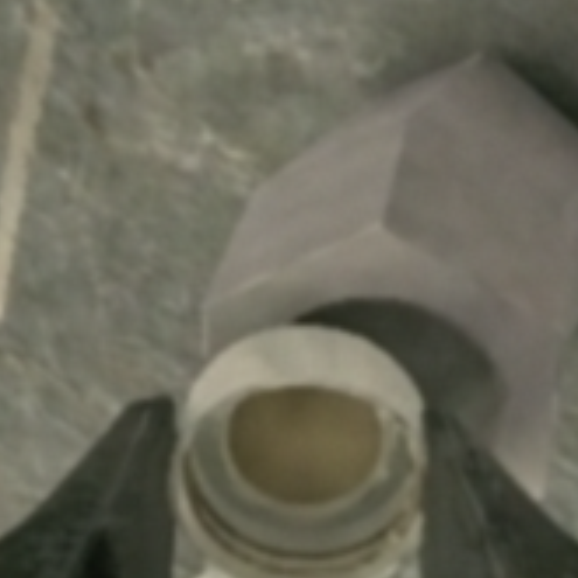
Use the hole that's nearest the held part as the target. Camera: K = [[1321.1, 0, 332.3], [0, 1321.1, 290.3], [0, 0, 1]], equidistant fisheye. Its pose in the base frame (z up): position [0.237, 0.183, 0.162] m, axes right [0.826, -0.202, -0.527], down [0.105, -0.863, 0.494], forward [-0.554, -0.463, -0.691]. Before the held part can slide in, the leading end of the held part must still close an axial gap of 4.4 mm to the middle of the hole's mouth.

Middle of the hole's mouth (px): (379, 406)
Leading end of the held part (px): (305, 432)
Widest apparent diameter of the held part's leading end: 243 px
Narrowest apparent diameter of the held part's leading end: 209 px
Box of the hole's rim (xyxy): [255, 297, 505, 504]
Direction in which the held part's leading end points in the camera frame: [0.00, -0.40, 0.92]
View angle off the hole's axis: 35°
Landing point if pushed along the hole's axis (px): (310, 411)
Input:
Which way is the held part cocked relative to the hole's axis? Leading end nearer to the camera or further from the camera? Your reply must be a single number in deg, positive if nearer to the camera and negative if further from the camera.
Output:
-7
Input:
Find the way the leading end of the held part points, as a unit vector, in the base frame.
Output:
[-0.55, -0.08, -0.83]
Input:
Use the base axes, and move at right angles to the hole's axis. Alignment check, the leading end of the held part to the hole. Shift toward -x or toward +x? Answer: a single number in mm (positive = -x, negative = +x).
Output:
-8
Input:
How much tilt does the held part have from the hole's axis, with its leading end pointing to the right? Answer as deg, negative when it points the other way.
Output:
-7
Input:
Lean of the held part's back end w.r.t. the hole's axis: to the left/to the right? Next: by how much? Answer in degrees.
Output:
Right, 7°
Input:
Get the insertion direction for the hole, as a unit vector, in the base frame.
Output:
[-0.41, 0.00, -0.91]
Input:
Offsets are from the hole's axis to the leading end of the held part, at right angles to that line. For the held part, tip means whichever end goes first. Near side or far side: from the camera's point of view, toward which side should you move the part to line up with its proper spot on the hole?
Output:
Near side
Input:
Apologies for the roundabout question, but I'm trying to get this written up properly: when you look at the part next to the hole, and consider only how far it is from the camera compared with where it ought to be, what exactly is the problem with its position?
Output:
It's too far from the camera
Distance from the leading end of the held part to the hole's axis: 9 mm
